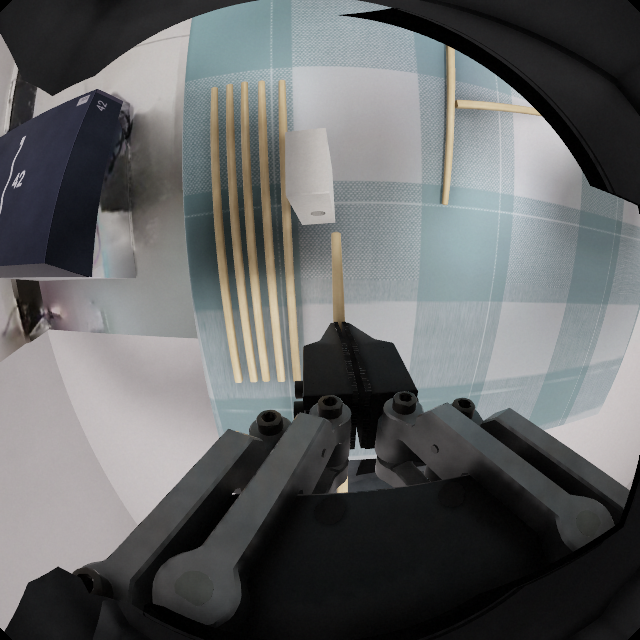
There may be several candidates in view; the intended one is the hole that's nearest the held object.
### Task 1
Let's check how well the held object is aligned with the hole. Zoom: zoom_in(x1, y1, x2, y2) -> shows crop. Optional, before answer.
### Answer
zoom_in(290, 160, 430, 300)
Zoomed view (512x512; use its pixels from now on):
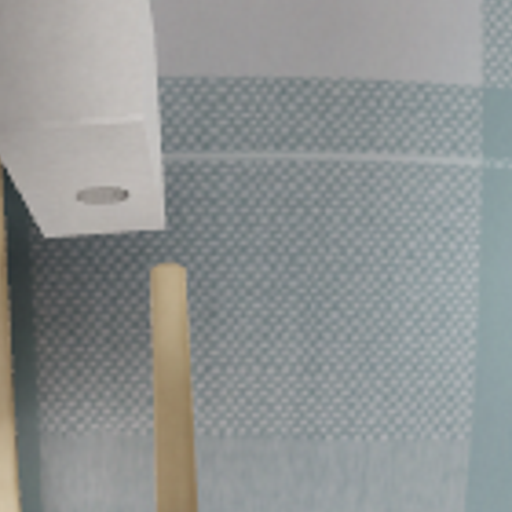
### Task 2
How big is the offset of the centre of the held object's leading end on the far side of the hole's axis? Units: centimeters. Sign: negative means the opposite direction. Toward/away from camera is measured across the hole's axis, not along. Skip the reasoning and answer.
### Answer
0.40
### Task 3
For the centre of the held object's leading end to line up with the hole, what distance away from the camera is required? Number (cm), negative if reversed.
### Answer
-0.40
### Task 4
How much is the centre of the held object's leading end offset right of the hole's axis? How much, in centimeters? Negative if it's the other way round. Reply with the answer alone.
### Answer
0.72
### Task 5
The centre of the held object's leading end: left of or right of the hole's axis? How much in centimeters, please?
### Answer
Right, 0.72 cm
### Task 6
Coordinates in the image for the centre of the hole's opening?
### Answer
(102, 195)
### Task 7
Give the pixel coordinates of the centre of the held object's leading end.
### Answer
(167, 265)
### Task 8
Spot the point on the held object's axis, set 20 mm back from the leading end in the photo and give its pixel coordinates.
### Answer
(174, 432)
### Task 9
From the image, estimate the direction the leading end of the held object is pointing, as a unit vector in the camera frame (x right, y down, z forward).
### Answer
[-0.03, -1.00, -0.04]
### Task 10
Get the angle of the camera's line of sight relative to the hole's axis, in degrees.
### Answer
71°
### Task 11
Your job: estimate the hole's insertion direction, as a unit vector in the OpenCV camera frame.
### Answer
[-0.04, -1.00, -0.01]
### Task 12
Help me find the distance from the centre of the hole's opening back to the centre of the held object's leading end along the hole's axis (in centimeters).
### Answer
0.77 cm
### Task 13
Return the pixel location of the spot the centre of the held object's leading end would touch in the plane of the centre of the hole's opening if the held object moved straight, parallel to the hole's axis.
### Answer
(164, 203)
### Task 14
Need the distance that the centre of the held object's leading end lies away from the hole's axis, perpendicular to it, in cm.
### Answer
0.82 cm
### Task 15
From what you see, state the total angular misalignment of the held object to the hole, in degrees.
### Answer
2°
